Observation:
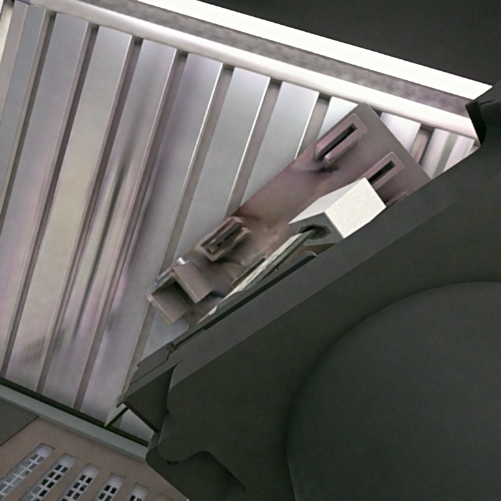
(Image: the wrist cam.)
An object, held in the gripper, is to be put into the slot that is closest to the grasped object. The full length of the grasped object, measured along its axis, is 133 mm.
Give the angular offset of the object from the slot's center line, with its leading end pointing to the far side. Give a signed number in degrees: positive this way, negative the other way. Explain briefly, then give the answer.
If it were straight, the object would be seen about 71° from end-on
It's seen about 64° from end-on
Its tail end leans 71 - 64 = 7° to the near side, so its leading end points to the far side
Final answer: 7
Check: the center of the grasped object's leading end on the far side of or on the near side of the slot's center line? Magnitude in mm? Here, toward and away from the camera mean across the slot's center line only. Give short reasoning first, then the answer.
Leading end at [301, 234], slot at [312, 232]
Gap along the axis ≈ 10.3 mm
Pushed straight in, it lands at [314, 224]
Its miss has a component of 6.8 px to the near side
Scale that way ≈ 0.61 px/mm
Offset = 6.8 / 0.61 = 11.1 mm
Final answer: Near side, 11.1 mm
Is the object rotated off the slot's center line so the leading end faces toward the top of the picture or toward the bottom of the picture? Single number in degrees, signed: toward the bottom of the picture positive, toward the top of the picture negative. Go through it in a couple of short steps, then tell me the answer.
Leading end at [301, 234]
50 mm back along its center line: [240, 292]
If it were straight, that would be at [236, 289]
The difference has a component of 4.4 px toward the bottom of the picture
At about 1.82 px/mm, that's 4.4 / 1.82 = 2.4 mm
Its tail end leans asin(2.4 / 50) = 3° that way, so its leading end points toward the top of the picture
Final answer: -3
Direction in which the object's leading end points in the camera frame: [0.71, -0.64, 0.29]
